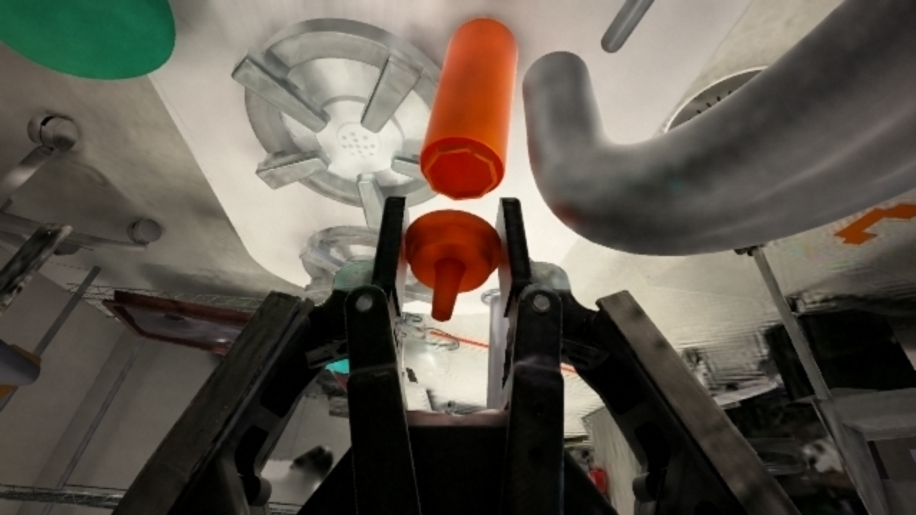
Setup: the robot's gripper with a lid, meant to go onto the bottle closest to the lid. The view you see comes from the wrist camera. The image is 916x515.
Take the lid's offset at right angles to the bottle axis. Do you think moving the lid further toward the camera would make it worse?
No
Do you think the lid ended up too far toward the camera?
No
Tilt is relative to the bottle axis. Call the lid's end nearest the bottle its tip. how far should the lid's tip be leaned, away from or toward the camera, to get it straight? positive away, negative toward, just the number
-9.9°
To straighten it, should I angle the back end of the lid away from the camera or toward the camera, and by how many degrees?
Away from the camera, 9.9 degrees
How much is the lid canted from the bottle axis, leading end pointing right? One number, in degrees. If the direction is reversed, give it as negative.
-0.5
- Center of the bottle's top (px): (460, 177)
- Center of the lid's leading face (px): (453, 245)
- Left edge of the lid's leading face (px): (404, 240)
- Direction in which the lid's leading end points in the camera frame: [0.05, -0.73, 0.68]
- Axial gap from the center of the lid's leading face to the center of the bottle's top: 31.5 mm
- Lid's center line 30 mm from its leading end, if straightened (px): (445, 321)
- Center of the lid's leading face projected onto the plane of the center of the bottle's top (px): (459, 181)
